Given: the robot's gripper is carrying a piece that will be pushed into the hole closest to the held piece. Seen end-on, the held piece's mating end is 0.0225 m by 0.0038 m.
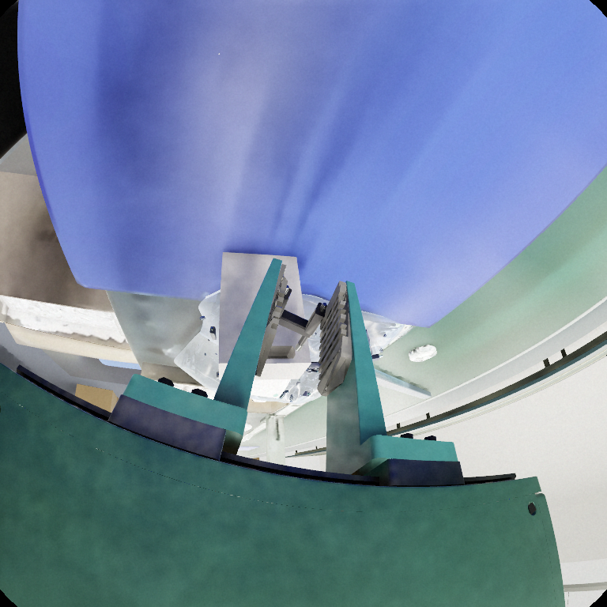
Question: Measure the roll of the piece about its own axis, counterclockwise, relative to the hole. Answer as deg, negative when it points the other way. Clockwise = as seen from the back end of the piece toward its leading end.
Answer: -27
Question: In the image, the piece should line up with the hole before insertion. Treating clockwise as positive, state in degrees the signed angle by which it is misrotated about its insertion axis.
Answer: +27°
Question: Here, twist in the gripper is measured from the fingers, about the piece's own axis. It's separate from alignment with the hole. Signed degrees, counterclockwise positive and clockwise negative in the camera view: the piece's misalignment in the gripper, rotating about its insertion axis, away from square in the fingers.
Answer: -11°
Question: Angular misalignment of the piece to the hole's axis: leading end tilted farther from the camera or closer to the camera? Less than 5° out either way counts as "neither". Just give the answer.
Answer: neither
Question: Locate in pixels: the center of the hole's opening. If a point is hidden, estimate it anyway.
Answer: (274, 352)
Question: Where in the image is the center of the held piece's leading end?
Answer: (282, 342)
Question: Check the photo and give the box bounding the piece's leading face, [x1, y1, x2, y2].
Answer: [265, 333, 300, 352]
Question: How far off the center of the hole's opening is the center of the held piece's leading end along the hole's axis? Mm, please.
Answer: 16 mm
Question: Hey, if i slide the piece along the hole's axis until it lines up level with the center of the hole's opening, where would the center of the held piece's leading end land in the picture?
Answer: (278, 353)
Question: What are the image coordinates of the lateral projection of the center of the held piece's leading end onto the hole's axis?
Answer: (278, 341)
